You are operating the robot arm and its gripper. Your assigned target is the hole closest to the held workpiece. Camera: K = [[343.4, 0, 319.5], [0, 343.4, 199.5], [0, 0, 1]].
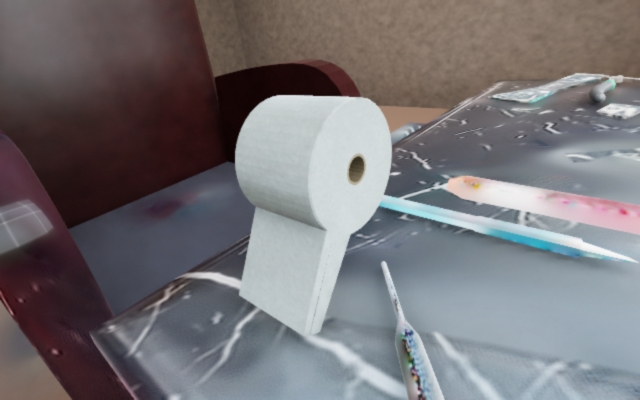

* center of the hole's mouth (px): [356, 169]
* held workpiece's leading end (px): [449, 184]
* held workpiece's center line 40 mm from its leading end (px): [607, 213]
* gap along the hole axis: 34.0 mm
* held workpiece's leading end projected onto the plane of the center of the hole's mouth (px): [362, 168]
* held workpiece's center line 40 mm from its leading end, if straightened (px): [607, 213]

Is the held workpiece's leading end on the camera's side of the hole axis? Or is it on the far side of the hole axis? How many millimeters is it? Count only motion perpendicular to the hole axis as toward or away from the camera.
far side, 3.8 mm
